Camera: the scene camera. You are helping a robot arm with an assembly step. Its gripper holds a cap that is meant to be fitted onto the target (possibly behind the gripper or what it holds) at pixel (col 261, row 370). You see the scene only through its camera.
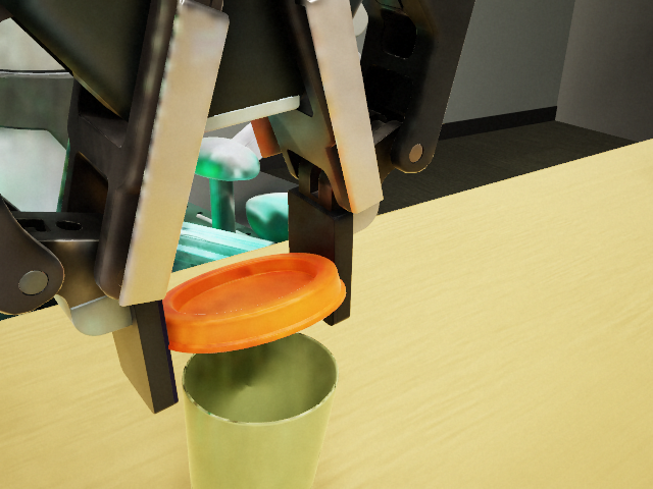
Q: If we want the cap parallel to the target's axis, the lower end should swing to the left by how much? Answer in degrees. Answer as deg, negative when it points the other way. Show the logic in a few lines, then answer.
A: Lower end at (252, 309)
10 mm back along its center line: (244, 273)
If it were straight, that would be at (252, 275)
The difference has a component of 7.8 px to the left
At about 3.87 px/mm, that's 7.8 / 3.87 = 2.0 mm
Its tail end leans asin(2.0 / 10) = 12° that way, so its lower end points to the right
So: 12
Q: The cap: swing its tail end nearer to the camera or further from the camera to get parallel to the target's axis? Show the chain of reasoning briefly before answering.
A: Lower end at (252, 309)
10 mm back along its center line: (244, 273)
If it were straight, that would be at (252, 275)
The difference has a component of 3.4 px further from the camera
At about 1.74 px/mm, that's 3.4 / 1.74 = 2.0 mm
Its tail end leans asin(2.0 / 10) = 12° that way, so its lower end points nearer to the camera
So: nearer
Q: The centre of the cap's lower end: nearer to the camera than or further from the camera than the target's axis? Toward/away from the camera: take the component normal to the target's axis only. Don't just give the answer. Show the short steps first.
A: Lower end at (252, 309), target at (261, 370)
Gap along the axis ≈ 21.5 mm
Pushed straight on, it lands at (254, 376)
Its miss has a component of 5.8 px nearer to the camera
Scale that way ≈ 2.11 px/mm
Offset = 5.8 / 2.11 = 2.7 mm
So: nearer
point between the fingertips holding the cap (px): (242, 350)
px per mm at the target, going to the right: 3.5
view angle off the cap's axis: 72°
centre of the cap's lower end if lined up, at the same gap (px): (260, 303)
